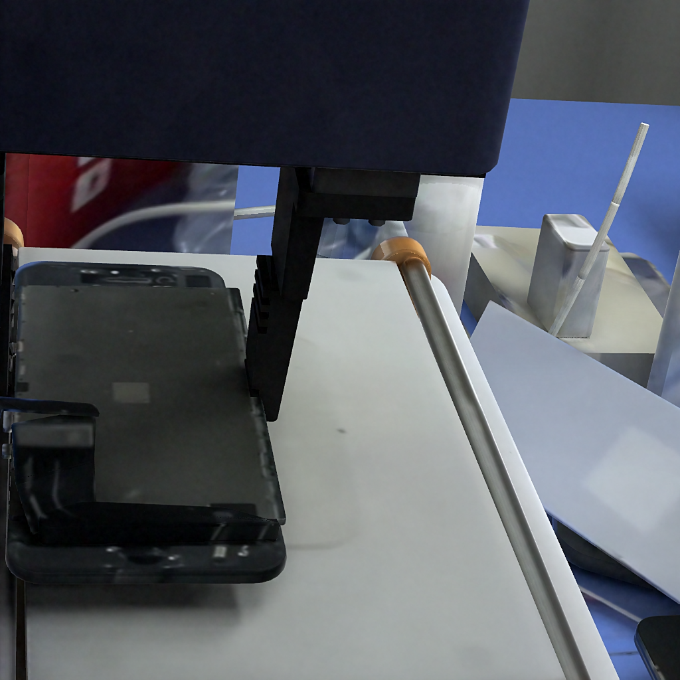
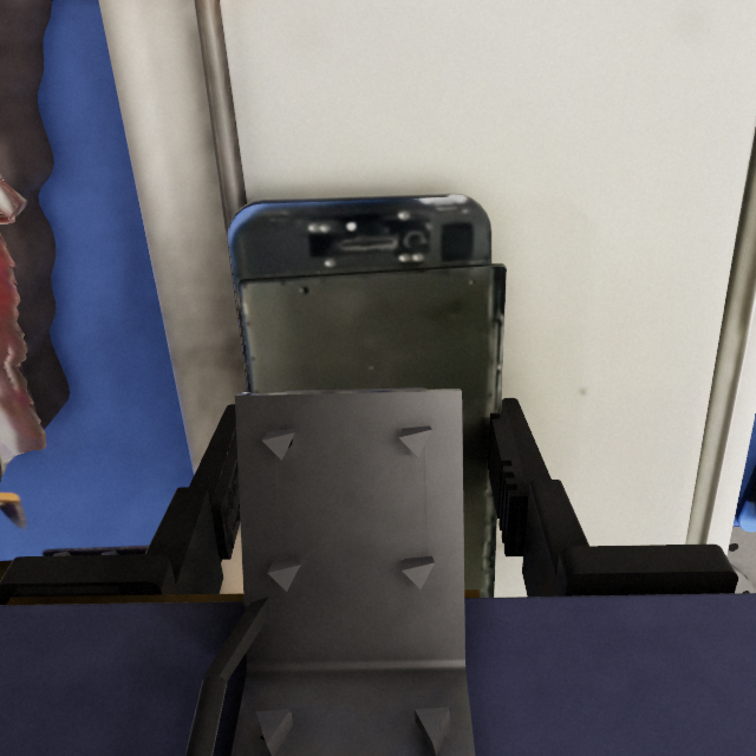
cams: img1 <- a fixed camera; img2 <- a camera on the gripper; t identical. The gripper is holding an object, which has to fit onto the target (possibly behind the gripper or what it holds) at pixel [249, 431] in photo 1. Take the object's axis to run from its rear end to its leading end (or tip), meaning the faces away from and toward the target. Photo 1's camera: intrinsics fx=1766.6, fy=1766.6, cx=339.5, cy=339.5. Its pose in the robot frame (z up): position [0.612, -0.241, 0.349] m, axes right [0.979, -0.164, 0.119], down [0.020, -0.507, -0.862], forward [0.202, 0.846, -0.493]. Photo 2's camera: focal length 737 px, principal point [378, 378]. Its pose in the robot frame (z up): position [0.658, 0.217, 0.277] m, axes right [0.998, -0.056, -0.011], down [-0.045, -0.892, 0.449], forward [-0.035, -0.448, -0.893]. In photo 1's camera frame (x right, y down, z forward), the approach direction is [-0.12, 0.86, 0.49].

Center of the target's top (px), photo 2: [490, 399]
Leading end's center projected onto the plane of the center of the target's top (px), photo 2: [374, 431]
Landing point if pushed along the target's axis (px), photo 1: [129, 448]
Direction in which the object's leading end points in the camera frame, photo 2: [0.01, -0.47, 0.88]
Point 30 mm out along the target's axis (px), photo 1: [261, 327]
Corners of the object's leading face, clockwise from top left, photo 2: [218, 200], [502, 187], [487, 637], [284, 642]
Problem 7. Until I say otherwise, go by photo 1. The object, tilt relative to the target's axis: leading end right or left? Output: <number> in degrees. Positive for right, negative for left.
0
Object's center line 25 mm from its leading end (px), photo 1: [139, 320]
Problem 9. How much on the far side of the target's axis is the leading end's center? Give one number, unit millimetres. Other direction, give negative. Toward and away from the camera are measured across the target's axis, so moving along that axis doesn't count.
-12.2
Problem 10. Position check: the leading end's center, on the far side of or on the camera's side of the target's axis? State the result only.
Camera's side
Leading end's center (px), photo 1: [132, 409]
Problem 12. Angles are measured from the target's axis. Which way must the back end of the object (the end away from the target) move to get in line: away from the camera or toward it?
Away from the camera
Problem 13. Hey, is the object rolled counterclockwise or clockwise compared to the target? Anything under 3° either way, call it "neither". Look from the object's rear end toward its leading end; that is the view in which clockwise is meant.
neither
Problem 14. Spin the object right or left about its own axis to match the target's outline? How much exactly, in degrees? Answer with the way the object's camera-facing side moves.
Right, 1°
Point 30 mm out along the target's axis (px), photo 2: [507, 464]
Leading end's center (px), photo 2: [374, 454]
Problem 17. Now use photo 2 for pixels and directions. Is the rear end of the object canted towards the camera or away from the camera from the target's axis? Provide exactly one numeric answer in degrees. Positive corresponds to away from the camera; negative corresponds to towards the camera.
2
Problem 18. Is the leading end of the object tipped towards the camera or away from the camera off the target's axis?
Towards
